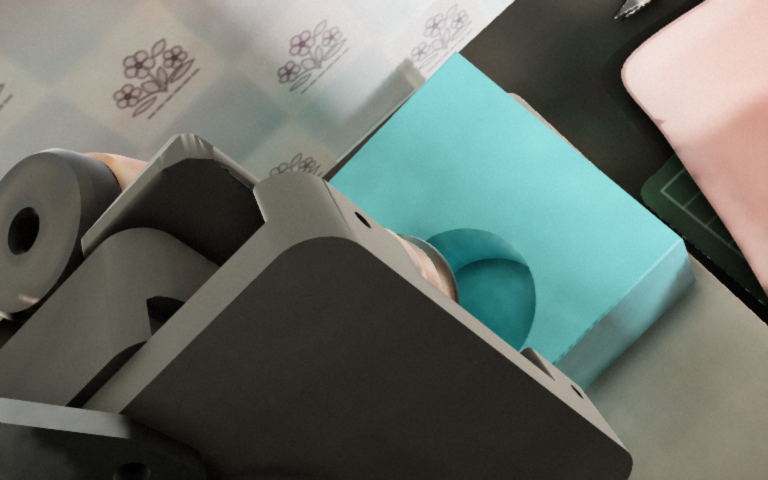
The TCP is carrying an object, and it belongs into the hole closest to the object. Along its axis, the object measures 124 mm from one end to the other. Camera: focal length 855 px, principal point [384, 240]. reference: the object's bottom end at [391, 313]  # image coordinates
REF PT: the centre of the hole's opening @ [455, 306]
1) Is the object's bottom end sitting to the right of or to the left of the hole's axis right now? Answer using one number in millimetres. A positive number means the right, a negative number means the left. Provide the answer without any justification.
-17.5

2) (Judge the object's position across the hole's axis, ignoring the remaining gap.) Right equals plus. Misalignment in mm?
-17.5 mm

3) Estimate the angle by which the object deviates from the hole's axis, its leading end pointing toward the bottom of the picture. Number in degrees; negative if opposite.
-5

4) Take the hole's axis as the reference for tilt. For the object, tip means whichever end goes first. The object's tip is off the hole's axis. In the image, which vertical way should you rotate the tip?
Down

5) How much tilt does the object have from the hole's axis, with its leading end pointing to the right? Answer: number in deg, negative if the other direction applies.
9

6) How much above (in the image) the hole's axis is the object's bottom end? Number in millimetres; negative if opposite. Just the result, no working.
-2.2

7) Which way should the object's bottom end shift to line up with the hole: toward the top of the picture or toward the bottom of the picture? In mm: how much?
2.2 mm up

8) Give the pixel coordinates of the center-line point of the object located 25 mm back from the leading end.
[343, 302]

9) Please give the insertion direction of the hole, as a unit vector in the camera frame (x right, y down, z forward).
[0.40, 0.30, 0.87]

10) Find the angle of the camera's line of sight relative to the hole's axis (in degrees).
24

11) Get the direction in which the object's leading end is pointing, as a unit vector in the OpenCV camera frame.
[0.54, 0.19, 0.82]

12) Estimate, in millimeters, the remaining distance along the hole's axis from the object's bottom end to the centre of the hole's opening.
7.4 mm

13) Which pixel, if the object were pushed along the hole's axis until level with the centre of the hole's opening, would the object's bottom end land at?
[401, 319]

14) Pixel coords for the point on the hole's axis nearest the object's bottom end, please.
[447, 300]
